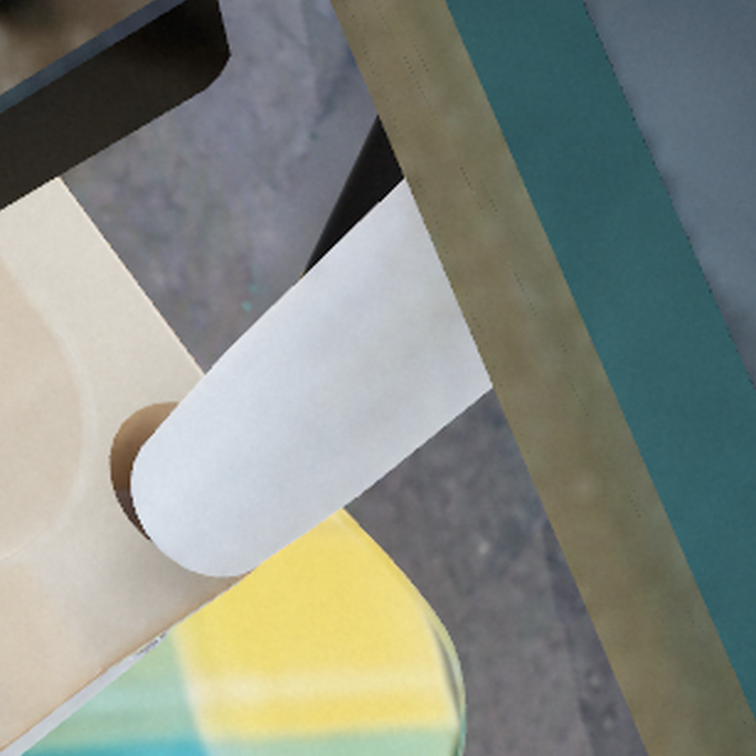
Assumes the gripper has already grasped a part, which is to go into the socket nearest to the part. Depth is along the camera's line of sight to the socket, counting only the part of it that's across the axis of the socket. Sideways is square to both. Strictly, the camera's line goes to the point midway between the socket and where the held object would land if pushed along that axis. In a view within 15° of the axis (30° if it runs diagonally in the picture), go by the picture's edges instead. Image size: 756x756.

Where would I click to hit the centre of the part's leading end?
x=204, y=501
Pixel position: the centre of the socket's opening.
x=187, y=481
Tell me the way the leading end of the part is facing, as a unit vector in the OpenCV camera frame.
[-0.43, 0.40, 0.81]
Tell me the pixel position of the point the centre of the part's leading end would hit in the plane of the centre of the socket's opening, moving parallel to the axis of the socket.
x=164, y=536
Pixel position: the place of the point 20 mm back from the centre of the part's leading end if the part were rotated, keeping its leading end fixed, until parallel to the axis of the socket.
x=311, y=408
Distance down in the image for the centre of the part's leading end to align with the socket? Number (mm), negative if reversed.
-2.4
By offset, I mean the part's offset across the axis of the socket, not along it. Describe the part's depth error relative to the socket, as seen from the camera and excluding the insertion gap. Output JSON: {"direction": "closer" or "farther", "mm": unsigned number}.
{"direction": "closer", "mm": 6.2}
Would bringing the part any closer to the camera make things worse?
Yes
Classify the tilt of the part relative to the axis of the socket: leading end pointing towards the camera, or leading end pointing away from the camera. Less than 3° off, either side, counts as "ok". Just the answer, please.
ok
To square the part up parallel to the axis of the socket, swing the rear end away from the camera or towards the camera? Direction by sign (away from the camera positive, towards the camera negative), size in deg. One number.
1
